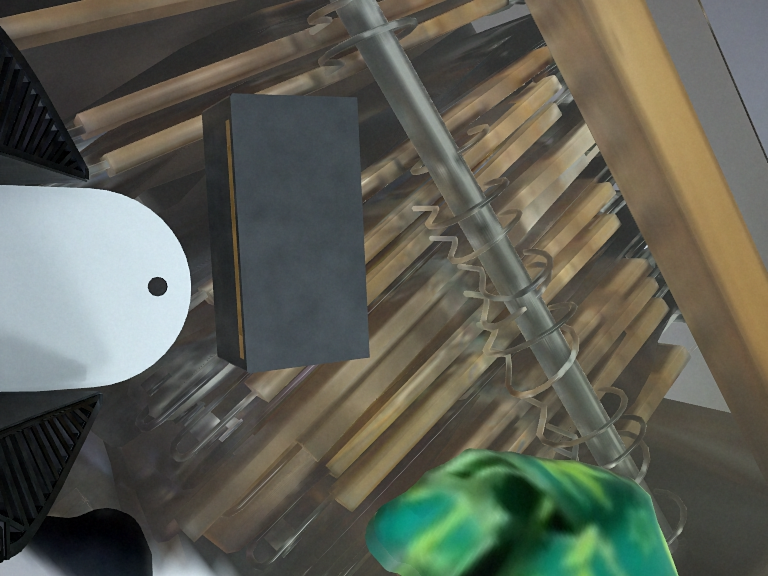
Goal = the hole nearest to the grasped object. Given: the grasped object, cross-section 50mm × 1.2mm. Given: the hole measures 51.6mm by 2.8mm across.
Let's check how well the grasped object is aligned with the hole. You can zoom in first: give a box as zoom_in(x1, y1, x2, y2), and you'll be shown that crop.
zoom_in(0, 50, 440, 490)
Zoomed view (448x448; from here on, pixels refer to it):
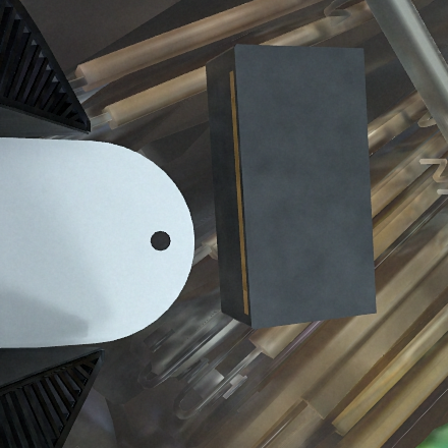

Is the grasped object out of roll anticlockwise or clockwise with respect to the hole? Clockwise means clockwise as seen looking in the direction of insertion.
Anticlockwise

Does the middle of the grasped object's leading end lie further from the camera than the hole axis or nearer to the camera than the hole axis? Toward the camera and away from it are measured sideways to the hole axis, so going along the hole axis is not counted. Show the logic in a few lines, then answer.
Leading end at (194, 240), hole at (239, 194)
Gap along the axis ≈ 12.3 mm
Pushed straight in, it lands at (239, 236)
Its miss has a component of 2.5 px further from the camera
Scale that way ≈ 1.05 px/mm
Offset = 2.5 / 1.05 = 2.4 mm
So: Further

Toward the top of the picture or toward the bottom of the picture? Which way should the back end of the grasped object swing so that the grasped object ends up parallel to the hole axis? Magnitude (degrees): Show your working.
Leading end at (194, 240)
30 mm back along its center line: (71, 242)
If it were straight, that would be at (71, 249)
The difference has a component of 7.4 px toward the top of the picture
At about 4.08 px/mm, that's 7.4 / 4.08 = 1.8 mm
Its back end leans asin(1.8 / 30) = 3° that way, so its leading end points toward the bottom of the picture
So: 3° down

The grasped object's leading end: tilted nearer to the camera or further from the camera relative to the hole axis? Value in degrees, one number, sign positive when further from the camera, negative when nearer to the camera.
1
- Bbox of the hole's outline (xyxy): [231, 95, 246, 291]
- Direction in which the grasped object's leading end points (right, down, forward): [0.88, -0.02, 0.47]
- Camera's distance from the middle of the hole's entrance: 21.6 cm
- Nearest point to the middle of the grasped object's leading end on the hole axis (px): (192, 196)
